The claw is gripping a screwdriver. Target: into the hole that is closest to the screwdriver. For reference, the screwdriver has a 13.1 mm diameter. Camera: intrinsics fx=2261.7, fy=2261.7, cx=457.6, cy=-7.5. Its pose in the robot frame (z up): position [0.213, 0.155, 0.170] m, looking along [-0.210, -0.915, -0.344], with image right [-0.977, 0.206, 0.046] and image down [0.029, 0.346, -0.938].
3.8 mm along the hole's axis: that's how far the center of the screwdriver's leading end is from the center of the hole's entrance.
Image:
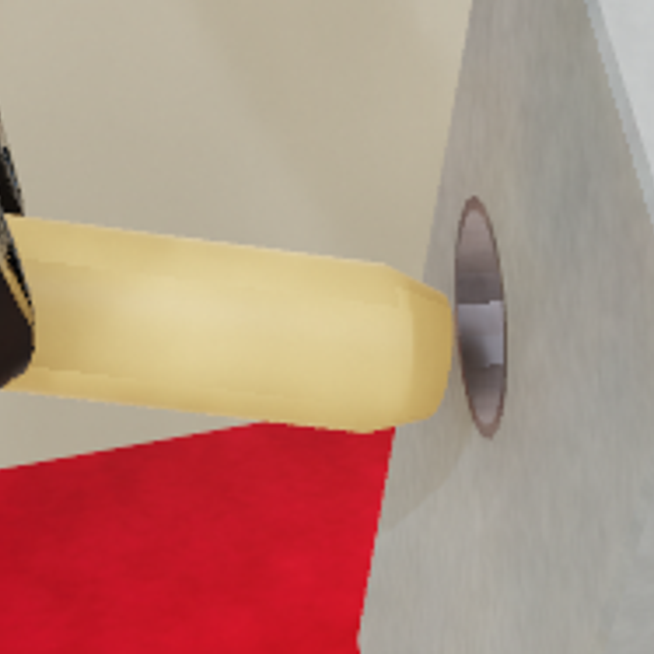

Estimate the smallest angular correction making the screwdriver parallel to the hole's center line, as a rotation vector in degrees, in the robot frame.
[0, 12, -1]

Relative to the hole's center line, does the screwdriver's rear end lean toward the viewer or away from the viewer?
Toward

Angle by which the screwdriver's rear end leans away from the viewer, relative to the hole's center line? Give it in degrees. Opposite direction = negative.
-7

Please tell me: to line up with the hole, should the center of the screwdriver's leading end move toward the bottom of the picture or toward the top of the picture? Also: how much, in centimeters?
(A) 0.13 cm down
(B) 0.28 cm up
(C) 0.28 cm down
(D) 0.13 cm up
B

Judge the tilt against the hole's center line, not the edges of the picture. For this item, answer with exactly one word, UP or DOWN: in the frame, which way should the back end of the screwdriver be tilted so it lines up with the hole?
DOWN

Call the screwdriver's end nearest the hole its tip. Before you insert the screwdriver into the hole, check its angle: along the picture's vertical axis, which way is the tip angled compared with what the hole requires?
Down

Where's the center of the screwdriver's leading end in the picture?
[432, 355]

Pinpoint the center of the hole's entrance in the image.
[479, 316]

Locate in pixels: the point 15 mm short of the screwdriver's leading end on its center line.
[247, 332]

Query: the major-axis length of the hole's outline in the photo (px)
213

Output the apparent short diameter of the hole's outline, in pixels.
45

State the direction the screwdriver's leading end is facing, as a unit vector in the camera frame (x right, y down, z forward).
[0.94, 0.17, 0.29]

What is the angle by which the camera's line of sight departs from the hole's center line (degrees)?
78

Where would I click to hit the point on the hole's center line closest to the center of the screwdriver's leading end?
[432, 319]

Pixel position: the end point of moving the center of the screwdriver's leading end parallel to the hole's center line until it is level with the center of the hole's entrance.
[478, 352]

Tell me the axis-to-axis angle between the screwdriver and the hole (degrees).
12
